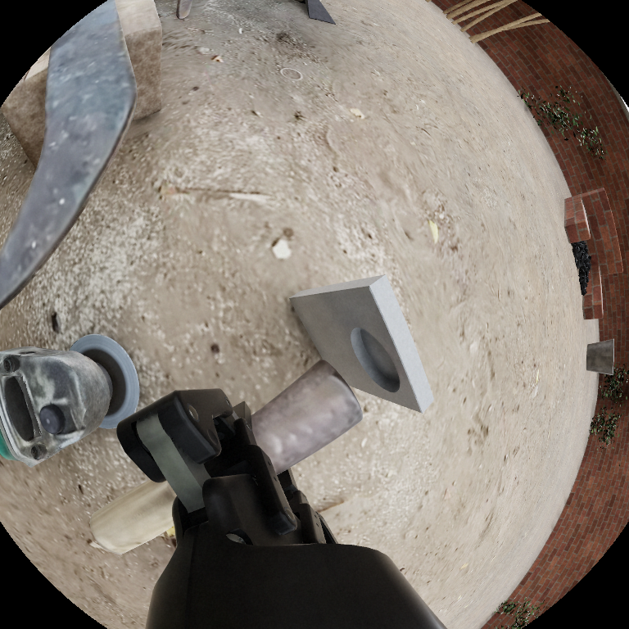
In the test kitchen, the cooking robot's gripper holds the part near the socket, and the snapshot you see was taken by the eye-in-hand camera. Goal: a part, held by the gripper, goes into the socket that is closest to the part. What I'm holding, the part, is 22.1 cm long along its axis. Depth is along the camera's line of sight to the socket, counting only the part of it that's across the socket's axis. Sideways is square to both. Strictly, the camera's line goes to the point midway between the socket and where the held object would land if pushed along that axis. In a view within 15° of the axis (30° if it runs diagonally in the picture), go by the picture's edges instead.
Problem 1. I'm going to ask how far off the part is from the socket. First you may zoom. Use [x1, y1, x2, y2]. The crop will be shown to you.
[80, 299, 410, 629]
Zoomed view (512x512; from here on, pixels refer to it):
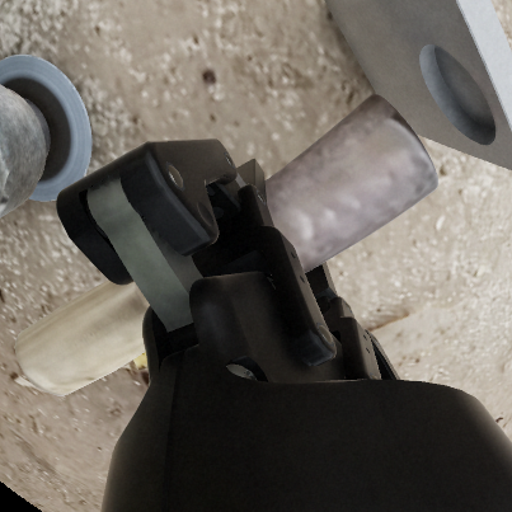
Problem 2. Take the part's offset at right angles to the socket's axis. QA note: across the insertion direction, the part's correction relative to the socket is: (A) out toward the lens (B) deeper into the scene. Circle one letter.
A
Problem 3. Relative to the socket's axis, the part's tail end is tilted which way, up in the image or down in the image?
up
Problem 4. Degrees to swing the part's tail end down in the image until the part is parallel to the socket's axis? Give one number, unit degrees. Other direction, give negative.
2
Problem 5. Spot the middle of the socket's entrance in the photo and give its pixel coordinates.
[456, 97]
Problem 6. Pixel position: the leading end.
[404, 142]
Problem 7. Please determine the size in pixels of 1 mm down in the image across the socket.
2.2
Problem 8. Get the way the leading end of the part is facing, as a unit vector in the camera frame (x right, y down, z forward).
[0.78, -0.50, 0.38]
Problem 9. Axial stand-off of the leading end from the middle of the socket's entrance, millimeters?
28.2 mm
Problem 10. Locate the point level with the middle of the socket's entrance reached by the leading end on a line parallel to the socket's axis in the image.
[446, 106]
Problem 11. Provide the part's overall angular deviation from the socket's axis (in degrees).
2
